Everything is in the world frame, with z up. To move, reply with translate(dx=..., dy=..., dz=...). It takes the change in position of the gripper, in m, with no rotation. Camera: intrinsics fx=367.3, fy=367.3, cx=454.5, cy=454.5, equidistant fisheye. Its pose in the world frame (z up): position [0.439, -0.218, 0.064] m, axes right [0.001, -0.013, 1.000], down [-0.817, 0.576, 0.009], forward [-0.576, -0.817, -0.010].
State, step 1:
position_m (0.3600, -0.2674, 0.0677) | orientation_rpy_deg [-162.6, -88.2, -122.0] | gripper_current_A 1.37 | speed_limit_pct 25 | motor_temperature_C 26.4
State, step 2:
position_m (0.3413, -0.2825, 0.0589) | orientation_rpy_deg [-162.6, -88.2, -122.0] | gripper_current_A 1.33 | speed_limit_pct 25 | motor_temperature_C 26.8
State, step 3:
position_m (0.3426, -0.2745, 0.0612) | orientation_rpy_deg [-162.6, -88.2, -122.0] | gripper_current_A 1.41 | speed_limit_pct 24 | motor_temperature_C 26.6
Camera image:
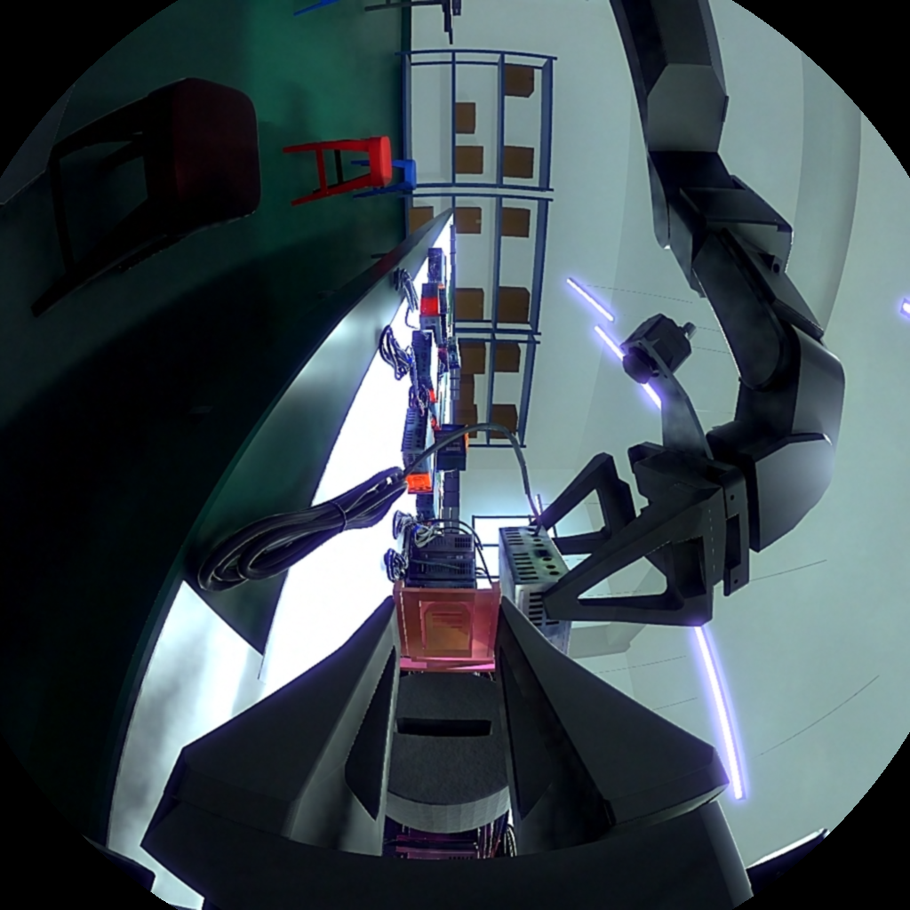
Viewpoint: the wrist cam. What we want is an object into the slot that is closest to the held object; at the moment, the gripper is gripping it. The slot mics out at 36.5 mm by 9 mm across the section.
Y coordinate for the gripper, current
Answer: -0.2745 m

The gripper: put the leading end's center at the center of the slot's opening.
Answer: translate(dx=-0.0300, dy=0.0146, dz=-0.0020)

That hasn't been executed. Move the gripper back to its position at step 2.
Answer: translate(dx=-0.0013, dy=-0.0080, dz=-0.0023)

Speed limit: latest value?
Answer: 24%
